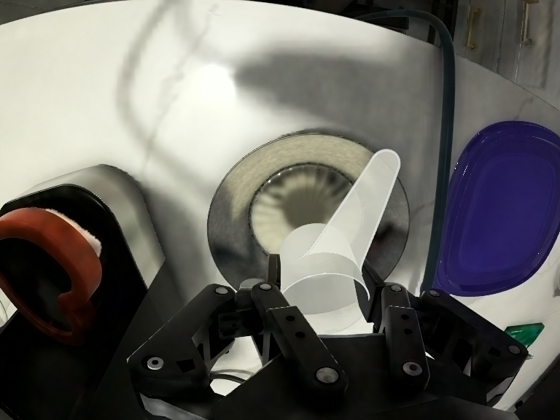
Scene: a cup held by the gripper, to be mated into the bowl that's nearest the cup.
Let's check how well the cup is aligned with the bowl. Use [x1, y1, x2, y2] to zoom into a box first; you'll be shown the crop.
[130, 50, 470, 390]
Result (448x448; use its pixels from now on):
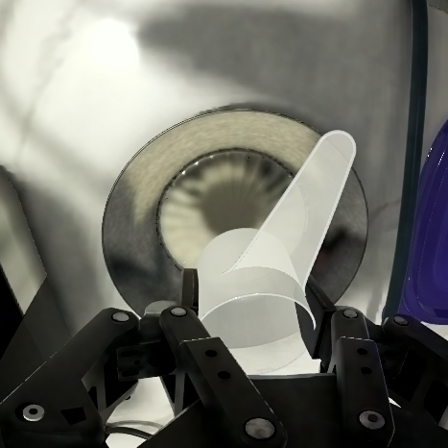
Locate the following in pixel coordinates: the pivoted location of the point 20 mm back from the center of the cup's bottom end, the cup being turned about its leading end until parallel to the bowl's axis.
(247, 289)
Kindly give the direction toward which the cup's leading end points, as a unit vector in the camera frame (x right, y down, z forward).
[-0.01, -0.49, 0.87]
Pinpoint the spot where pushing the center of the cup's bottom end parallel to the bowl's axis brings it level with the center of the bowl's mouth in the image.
(241, 259)
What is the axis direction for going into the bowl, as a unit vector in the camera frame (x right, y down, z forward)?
[-0.01, -0.41, 0.91]
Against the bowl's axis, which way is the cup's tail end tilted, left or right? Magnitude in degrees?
Left, 1.2°
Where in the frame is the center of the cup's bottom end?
(242, 264)
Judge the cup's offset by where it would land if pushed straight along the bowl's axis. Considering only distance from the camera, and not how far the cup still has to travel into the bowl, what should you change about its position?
Move it closer to the camera
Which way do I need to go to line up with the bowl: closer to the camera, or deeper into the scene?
Closer to the camera.
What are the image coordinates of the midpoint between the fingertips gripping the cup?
(245, 289)
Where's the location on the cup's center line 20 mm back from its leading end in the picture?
(247, 292)
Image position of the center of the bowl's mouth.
(239, 248)
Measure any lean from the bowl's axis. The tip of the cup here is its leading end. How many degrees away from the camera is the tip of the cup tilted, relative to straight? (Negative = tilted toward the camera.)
-4.9°
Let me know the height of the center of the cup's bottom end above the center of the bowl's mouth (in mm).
4 mm
